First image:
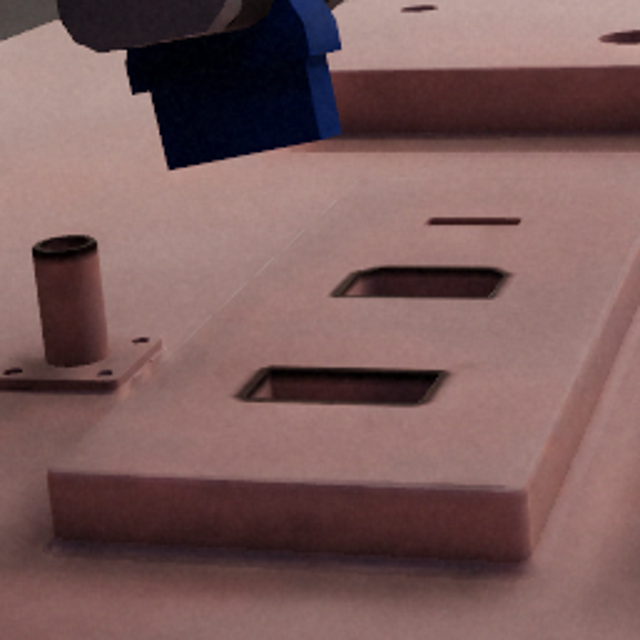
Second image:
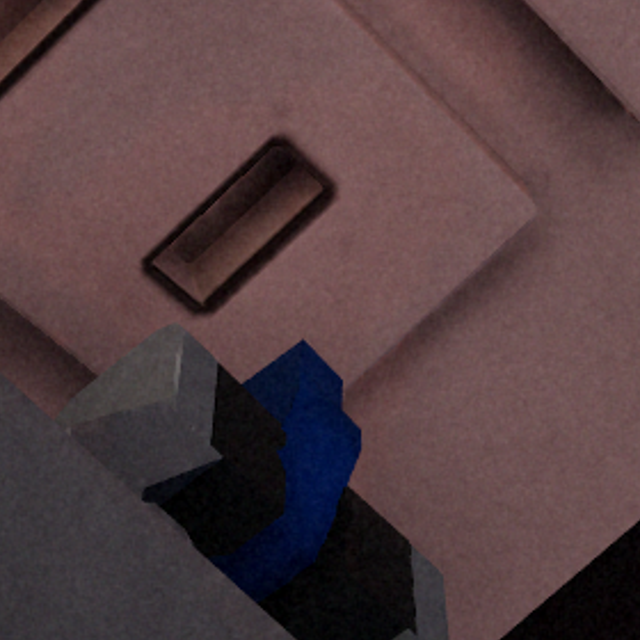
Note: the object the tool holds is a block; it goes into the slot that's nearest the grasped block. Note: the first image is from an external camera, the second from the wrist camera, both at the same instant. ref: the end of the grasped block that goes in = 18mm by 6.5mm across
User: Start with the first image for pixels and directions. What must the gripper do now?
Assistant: Swing the block's back end 7 degrees to the right and 10 degrees nearer to the camera, pivoting on its leading end. Move the block 7 mm to the right and 1 mm further from the camera. Then slide it straight in.
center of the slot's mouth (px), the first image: (342, 385)
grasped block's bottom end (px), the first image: (255, 152)
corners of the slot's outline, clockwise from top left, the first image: (268, 369), (438, 373), (420, 401), (244, 396)
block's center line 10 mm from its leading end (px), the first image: (235, 59)
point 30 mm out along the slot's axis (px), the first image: (320, 121)
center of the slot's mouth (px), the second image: (238, 227)
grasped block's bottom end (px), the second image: (258, 406)
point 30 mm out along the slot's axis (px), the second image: (285, 358)
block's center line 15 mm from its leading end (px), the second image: (249, 492)
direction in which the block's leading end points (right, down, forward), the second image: [0.03, -0.46, 0.88]
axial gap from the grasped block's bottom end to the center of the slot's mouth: 27 mm
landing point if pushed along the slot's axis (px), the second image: (218, 283)
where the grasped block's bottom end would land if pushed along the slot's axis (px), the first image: (277, 394)

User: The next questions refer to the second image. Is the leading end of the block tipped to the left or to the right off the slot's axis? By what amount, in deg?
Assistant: 13 degrees right

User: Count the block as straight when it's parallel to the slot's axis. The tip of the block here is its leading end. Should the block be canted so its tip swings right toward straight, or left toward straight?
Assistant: Left
